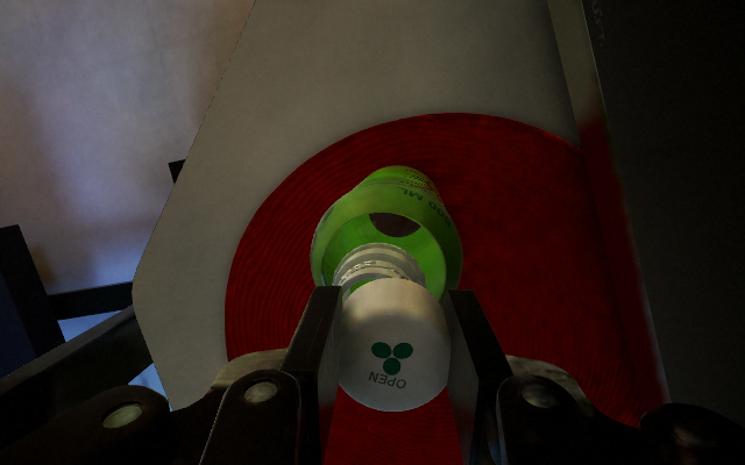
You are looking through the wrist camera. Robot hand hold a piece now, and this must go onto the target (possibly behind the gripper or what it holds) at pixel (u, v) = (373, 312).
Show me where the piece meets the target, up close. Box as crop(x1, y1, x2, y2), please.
crop(300, 180, 500, 380)
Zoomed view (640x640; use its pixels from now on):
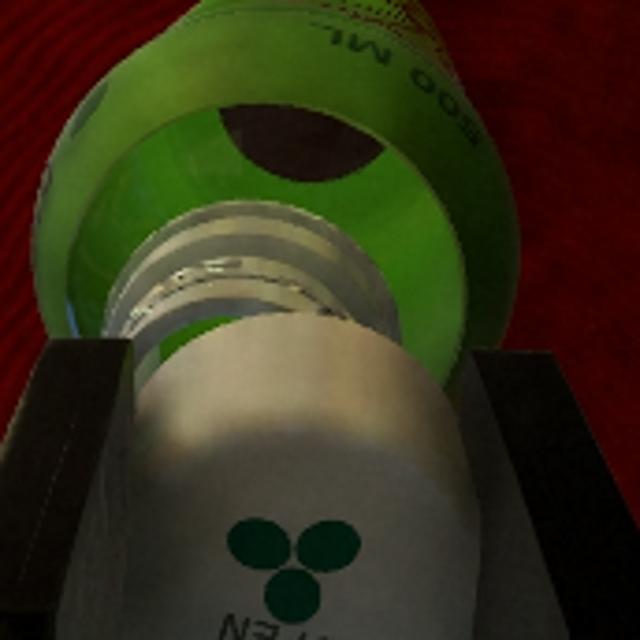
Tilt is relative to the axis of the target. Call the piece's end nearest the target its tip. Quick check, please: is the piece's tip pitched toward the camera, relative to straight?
Yes
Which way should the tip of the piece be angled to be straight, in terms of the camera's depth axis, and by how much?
Away from the camera, 5.0°
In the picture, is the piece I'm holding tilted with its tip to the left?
Yes
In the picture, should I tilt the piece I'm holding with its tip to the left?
No
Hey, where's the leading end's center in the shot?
(292, 465)
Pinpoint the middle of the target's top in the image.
(233, 423)
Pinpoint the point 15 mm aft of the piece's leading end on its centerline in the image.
(293, 567)
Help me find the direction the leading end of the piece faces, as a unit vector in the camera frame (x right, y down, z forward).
[0.04, -0.30, 0.95]
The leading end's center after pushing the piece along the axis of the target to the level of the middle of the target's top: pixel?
(295, 430)
